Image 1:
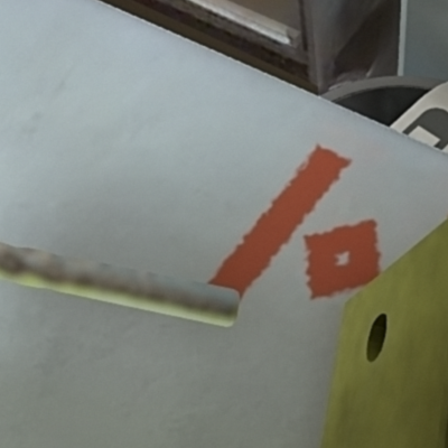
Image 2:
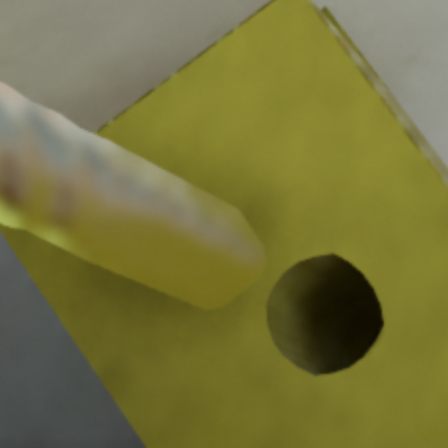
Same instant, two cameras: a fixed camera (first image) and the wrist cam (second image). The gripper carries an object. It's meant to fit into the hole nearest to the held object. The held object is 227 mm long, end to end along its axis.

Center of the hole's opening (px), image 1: (376, 337)
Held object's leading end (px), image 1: (236, 309)
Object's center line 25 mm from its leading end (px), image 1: (74, 275)
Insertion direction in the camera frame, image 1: [0.96, 0.27, -0.09]
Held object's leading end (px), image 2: (220, 258)
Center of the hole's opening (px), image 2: (324, 314)
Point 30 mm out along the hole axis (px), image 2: (218, 251)
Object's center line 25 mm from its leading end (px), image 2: (60, 181)
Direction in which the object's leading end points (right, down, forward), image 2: [0.39, 0.35, 0.85]
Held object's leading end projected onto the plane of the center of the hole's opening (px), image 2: (291, 299)
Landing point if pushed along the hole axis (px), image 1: (370, 348)
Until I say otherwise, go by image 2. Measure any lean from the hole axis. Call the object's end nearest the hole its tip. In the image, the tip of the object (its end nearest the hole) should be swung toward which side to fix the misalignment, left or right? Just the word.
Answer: left
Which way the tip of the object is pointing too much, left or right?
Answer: It points too much to the right.
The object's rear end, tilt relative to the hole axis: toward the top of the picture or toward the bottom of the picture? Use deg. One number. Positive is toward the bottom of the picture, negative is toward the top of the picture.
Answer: -1
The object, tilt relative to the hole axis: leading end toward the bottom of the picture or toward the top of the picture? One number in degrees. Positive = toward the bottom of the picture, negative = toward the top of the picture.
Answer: +1
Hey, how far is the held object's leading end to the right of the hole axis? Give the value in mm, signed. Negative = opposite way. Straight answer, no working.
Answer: -2.1
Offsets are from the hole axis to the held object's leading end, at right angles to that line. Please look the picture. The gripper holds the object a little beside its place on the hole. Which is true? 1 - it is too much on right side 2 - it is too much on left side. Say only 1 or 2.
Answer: 2
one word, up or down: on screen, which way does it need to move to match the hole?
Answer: down
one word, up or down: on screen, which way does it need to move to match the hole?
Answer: down
